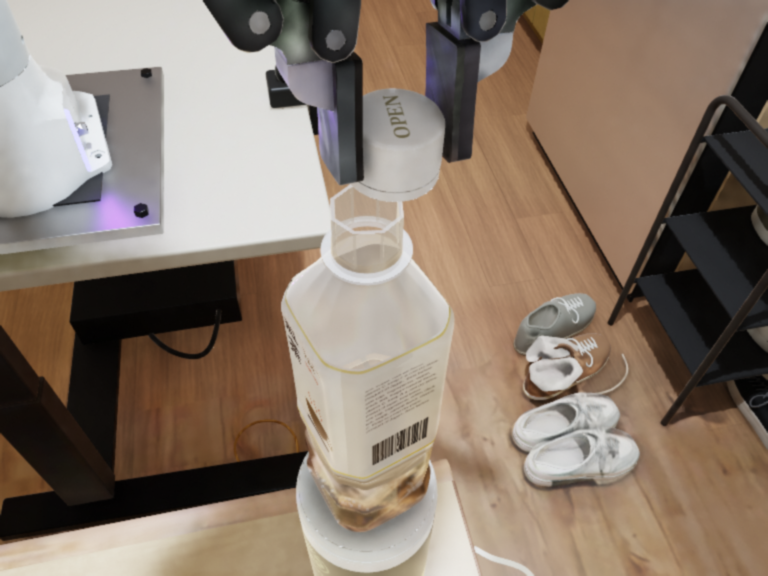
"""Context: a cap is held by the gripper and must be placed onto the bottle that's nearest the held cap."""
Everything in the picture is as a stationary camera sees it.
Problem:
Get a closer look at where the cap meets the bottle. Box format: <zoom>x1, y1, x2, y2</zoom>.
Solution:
<zoom>280, 60, 500, 280</zoom>
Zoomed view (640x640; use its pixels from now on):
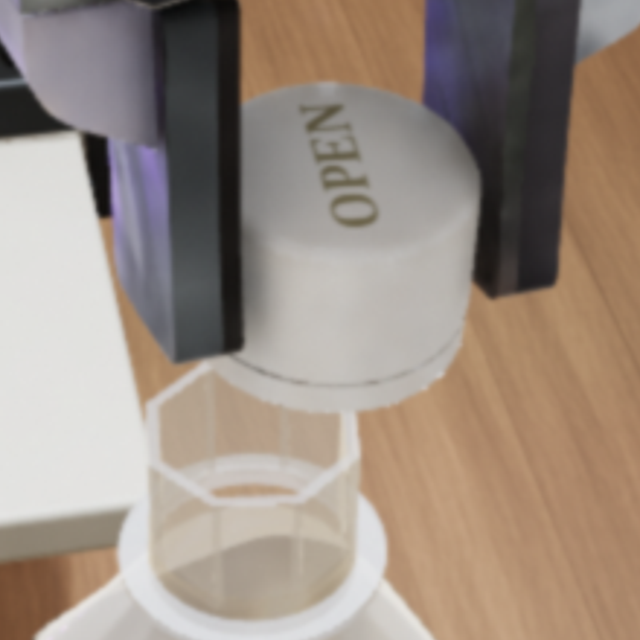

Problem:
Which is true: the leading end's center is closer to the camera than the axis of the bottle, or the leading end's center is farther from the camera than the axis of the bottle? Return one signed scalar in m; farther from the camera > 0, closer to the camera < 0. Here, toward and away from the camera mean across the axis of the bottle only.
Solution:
0.006

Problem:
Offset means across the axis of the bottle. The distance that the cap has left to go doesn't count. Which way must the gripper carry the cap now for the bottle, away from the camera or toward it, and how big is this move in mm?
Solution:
Toward the camera, 6 mm.

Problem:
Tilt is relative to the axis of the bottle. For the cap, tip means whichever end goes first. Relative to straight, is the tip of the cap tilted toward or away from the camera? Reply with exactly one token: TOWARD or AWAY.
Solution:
AWAY

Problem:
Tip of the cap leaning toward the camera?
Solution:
No

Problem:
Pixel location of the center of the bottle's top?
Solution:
(252, 429)

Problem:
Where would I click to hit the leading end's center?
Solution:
(324, 315)

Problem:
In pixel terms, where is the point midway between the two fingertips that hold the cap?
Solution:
(335, 290)

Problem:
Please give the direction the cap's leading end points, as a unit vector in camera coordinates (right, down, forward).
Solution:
[-0.06, 0.60, 0.79]

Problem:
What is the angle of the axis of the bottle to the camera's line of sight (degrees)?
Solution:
47

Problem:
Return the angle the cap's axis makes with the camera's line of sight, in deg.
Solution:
48

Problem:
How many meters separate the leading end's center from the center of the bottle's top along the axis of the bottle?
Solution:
0.011 m

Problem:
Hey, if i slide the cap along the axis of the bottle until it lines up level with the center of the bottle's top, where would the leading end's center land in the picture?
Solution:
(322, 392)

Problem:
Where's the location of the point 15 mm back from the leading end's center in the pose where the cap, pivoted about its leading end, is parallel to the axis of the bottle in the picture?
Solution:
(328, 204)
